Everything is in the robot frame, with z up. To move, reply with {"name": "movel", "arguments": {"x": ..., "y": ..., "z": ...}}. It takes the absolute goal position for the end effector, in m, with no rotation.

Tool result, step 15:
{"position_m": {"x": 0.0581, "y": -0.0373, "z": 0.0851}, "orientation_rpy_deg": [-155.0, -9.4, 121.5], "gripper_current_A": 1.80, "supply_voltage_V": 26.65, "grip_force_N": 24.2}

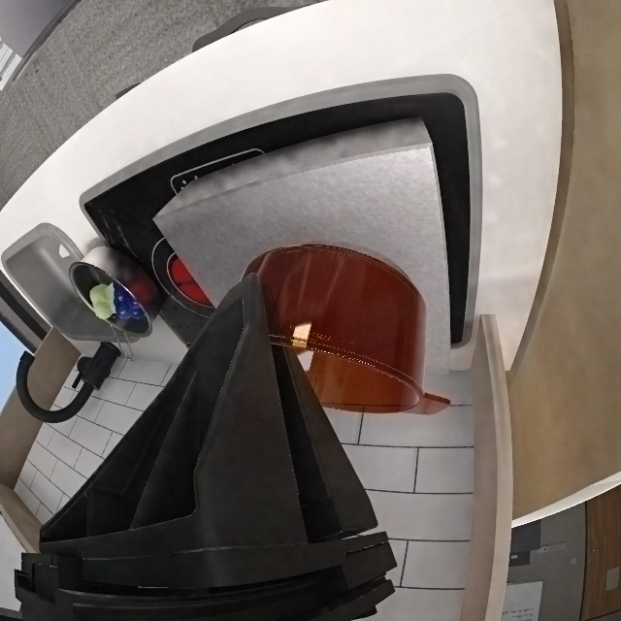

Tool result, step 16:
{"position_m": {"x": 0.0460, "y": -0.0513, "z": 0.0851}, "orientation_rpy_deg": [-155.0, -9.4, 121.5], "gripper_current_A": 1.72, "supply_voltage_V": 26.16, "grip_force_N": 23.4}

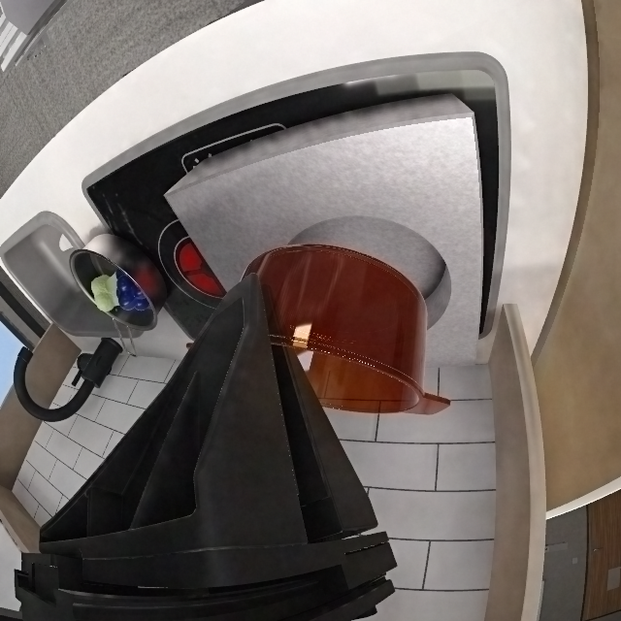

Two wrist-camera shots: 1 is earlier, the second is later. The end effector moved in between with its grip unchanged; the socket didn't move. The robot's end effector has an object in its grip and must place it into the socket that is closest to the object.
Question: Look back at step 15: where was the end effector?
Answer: {"x": 0.0581, "y": -0.0373, "z": 0.0851}
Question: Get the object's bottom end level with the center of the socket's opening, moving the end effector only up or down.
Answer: {"name": "movel", "arguments": {"x": 0.0460, "y": -0.0513, "z": 0.0705}}
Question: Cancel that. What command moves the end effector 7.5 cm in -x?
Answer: {"name": "movel", "arguments": {"x": -0.0290, "y": -0.0513, "z": 0.0851}}
